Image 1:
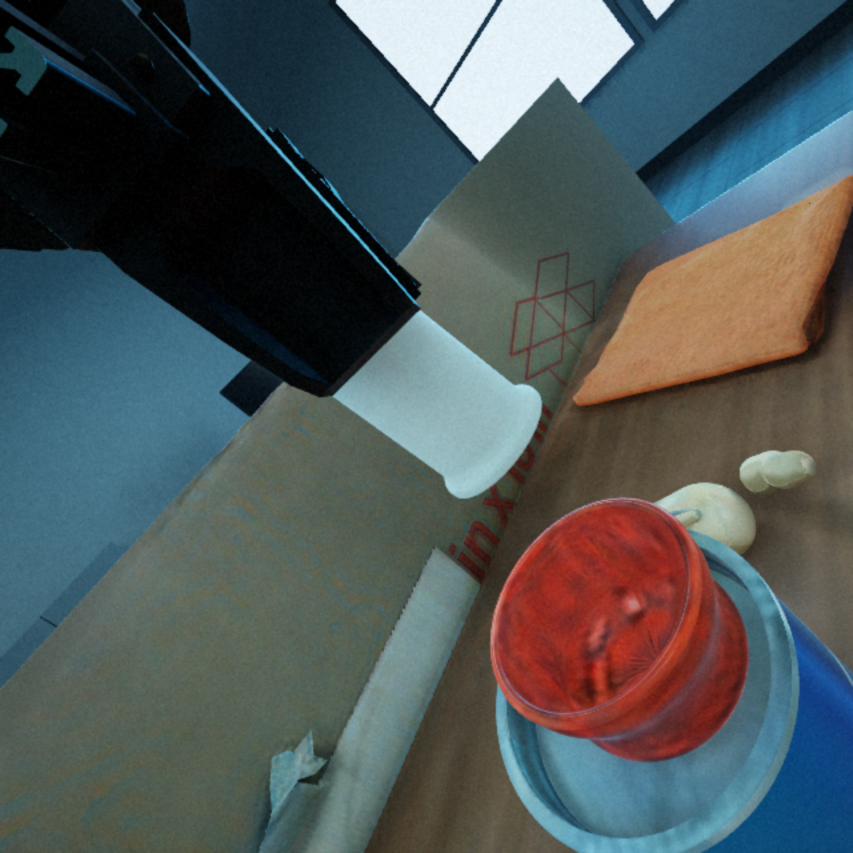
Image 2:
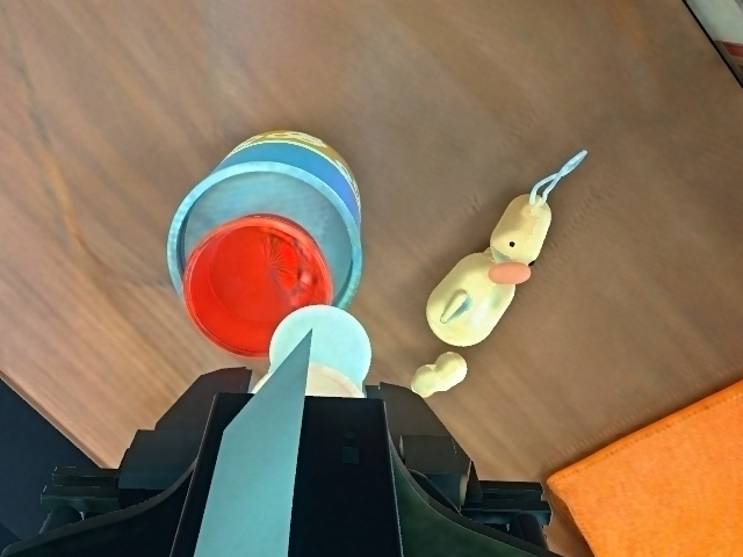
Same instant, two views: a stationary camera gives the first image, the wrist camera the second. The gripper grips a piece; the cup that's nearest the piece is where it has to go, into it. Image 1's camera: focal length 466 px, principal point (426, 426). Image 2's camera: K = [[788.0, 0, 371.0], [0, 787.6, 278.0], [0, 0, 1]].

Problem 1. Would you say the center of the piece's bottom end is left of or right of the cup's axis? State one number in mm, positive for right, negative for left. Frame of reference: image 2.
22.8
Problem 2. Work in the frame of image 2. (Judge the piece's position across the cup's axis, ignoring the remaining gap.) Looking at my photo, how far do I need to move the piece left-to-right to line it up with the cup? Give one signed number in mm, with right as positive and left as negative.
-22.8 mm
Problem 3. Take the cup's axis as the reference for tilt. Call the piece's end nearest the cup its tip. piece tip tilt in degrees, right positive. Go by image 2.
1.9
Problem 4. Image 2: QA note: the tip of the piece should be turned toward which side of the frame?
Left
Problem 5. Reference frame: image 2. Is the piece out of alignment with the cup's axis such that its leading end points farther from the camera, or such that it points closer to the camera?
farther
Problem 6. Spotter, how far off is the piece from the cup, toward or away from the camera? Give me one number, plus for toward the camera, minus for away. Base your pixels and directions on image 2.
-4.2 mm
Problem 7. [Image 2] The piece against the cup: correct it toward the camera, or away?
toward the camera
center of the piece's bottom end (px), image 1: (494, 443)
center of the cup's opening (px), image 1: (576, 594)
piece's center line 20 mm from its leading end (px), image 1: (424, 390)
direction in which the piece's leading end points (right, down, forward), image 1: [0.78, 0.57, 0.25]
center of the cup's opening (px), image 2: (257, 291)
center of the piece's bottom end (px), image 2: (320, 352)
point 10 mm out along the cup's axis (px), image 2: (253, 302)
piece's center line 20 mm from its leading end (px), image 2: (315, 377)
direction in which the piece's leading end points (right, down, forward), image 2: [0.00, -0.24, 0.97]
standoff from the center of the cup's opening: 25.8 mm
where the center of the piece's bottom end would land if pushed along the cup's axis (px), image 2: (324, 320)
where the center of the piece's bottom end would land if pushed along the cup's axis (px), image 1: (570, 511)
